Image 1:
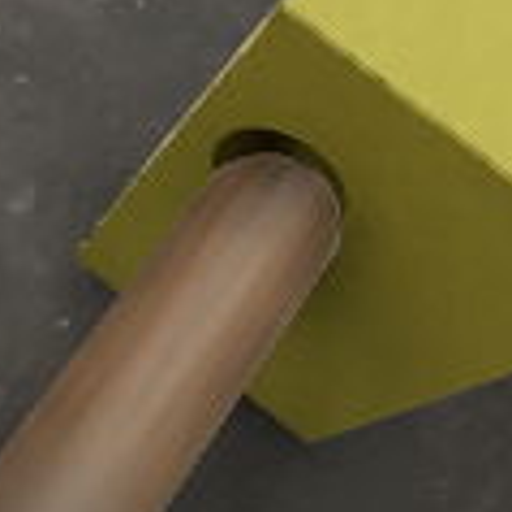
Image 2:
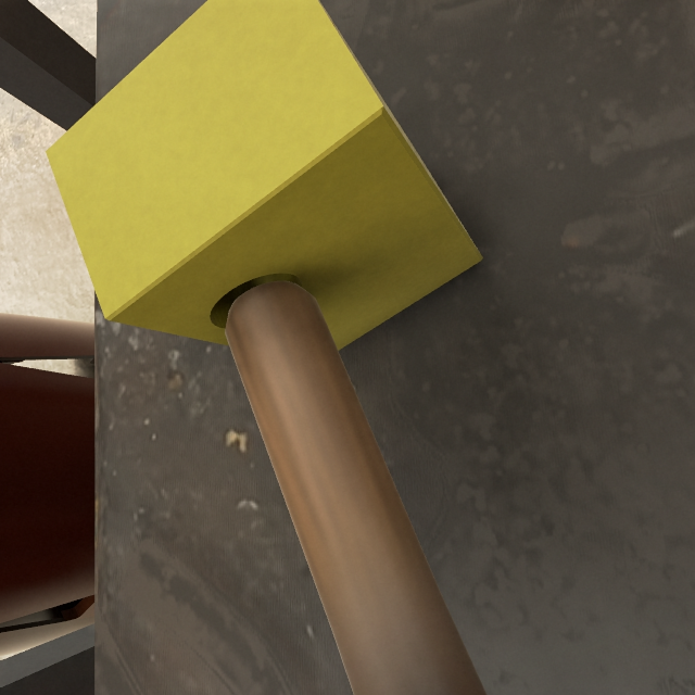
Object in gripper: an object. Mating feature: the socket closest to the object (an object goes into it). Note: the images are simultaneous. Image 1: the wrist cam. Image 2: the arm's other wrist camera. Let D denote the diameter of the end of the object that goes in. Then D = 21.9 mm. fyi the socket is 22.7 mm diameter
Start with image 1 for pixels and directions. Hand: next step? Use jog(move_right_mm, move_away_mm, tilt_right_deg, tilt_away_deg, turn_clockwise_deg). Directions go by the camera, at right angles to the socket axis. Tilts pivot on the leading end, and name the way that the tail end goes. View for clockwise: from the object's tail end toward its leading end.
jog(-2.2, 0.0, 1, 5, 0)
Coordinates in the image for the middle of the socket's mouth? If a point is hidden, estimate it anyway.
x=276, y=183
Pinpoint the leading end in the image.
x=285, y=195
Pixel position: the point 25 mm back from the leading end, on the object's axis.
x=209, y=301
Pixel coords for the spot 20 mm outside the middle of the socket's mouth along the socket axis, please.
x=214, y=271
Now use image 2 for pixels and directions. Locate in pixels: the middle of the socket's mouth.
x=257, y=302
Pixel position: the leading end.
x=265, y=301
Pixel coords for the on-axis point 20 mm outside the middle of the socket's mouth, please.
x=291, y=377
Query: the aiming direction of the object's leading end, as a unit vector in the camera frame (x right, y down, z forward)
[-0.37, -0.85, 0.37]
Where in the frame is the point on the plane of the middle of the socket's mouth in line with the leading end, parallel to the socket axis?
x=263, y=297
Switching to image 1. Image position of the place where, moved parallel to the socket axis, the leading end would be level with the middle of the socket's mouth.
x=288, y=190
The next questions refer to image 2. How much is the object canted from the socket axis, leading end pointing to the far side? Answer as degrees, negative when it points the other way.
4
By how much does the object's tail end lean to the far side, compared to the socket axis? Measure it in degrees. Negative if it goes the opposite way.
-4
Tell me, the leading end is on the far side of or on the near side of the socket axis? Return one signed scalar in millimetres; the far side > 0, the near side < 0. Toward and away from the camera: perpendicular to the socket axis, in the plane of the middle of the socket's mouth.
-1.2
